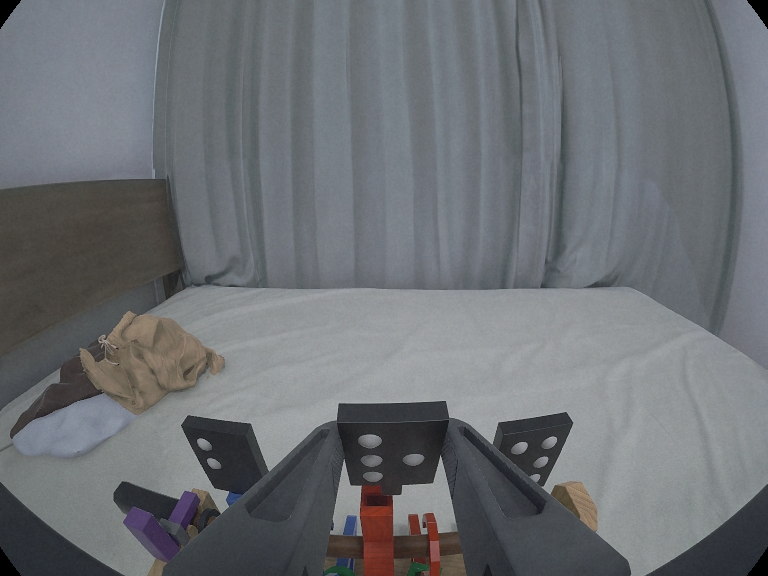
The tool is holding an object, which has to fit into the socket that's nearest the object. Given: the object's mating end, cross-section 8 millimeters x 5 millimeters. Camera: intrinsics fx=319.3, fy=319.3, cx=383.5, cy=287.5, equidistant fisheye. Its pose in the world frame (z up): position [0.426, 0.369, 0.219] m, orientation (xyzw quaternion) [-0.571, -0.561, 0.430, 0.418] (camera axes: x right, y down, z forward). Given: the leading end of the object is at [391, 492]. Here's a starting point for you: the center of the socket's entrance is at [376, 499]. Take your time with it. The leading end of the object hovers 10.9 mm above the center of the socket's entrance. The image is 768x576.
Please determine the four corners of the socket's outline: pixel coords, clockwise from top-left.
[365, 493], [388, 493], [388, 505], [364, 505]
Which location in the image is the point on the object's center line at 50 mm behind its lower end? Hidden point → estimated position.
[392, 426]
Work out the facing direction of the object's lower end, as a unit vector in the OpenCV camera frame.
[0.01, 0.86, 0.51]
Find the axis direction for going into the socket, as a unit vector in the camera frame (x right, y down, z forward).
[0.02, 0.96, 0.28]
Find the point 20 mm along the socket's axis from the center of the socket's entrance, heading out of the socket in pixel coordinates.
[374, 471]
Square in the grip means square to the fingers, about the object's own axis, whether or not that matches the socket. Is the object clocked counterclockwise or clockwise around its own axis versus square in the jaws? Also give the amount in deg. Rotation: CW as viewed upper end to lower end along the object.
Counterclockwise, 1.4 degrees
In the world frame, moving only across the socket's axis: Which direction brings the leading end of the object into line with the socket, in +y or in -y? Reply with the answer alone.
-y
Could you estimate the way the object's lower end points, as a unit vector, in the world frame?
[-0.25, -0.01, -0.97]
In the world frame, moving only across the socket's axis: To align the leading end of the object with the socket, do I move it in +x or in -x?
-x
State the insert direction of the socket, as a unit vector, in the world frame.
[0.00, 0.00, -1.00]
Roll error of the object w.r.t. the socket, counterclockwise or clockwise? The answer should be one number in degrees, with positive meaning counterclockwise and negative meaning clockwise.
0.7
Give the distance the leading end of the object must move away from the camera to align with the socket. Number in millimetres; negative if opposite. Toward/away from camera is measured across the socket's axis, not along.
4.2
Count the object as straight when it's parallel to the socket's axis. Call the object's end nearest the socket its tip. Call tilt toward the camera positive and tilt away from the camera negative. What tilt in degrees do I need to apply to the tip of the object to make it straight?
+14.6°
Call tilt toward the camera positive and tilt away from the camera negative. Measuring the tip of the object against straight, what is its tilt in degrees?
-14.6°
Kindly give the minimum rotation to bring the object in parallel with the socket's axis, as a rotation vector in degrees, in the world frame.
[1, -15, 0]
